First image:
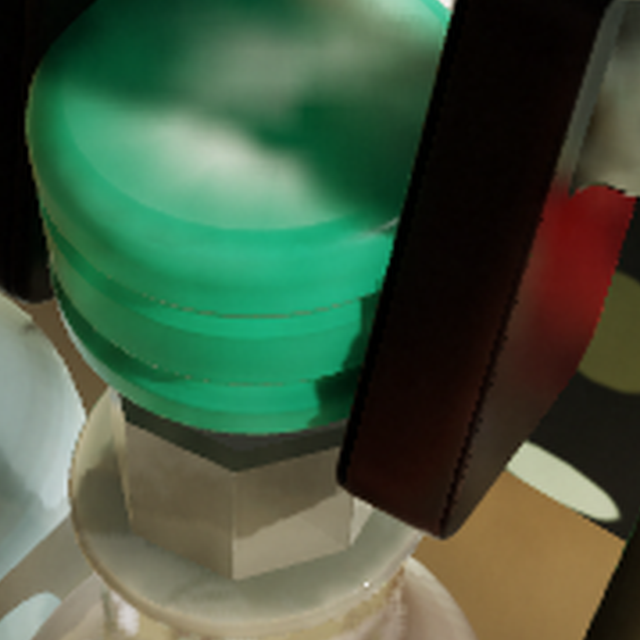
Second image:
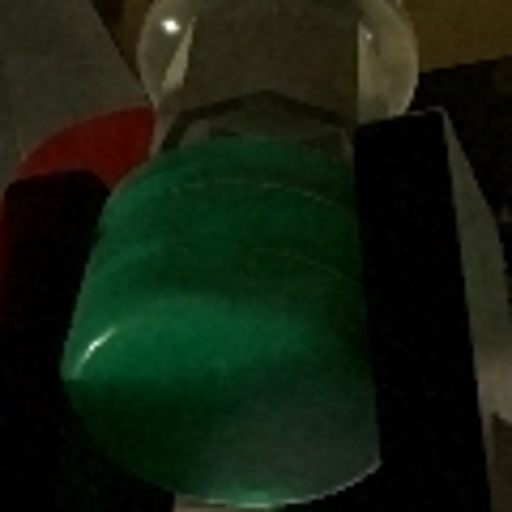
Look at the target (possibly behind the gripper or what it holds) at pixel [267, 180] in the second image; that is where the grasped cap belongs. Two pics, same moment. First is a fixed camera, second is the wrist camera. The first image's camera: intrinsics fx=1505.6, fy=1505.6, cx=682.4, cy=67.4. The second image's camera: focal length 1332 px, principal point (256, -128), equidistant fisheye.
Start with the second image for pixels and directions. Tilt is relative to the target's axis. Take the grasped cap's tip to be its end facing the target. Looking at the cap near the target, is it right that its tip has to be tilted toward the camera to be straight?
Yes

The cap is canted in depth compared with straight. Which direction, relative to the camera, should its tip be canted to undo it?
Toward the camera

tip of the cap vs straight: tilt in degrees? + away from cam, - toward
+4°

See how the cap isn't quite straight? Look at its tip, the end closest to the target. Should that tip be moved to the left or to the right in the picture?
Left

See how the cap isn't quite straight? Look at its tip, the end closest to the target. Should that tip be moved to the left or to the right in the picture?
Left

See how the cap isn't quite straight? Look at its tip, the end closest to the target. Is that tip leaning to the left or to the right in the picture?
Right
